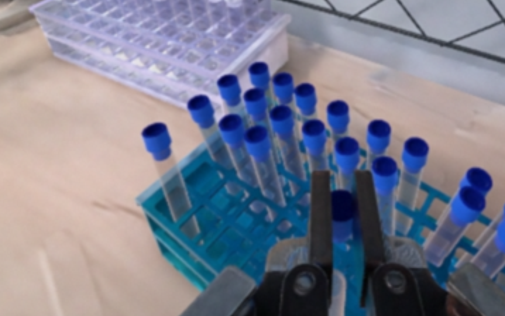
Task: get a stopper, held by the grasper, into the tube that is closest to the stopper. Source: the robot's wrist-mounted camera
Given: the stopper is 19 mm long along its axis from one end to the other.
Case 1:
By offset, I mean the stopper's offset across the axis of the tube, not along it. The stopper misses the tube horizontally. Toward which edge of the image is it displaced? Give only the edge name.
right
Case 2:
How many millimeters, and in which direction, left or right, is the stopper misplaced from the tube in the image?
2 mm, right
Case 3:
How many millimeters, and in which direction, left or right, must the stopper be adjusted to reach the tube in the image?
2 mm, left
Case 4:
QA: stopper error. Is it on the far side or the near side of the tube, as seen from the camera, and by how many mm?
Far side, 8 mm
